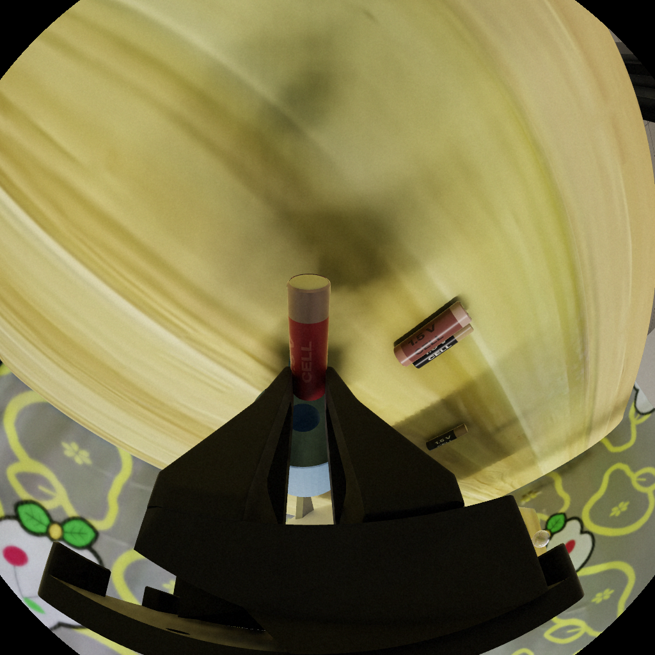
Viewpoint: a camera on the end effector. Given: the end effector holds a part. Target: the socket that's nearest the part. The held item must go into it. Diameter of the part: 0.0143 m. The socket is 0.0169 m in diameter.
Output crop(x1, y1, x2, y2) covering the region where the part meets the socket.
crop(170, 280, 410, 520)
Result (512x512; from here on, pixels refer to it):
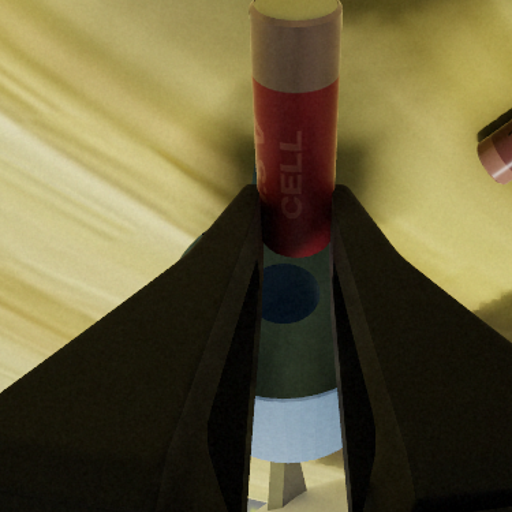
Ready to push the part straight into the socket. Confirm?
No. Tilt the part's tail end 6° to the near side, pivoting on its leading end. Move the part 3.0 mm left and 2.1 mm to the far side. Then guide it straight in.
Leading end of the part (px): (296, 237)
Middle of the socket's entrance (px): (283, 292)
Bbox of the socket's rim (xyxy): [247, 263, 319, 323]
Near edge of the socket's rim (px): (284, 323)
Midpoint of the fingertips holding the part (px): (296, 208)
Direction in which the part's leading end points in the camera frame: [-0.04, 0.84, 0.55]
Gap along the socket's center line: 23.8 mm
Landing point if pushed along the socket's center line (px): (296, 299)
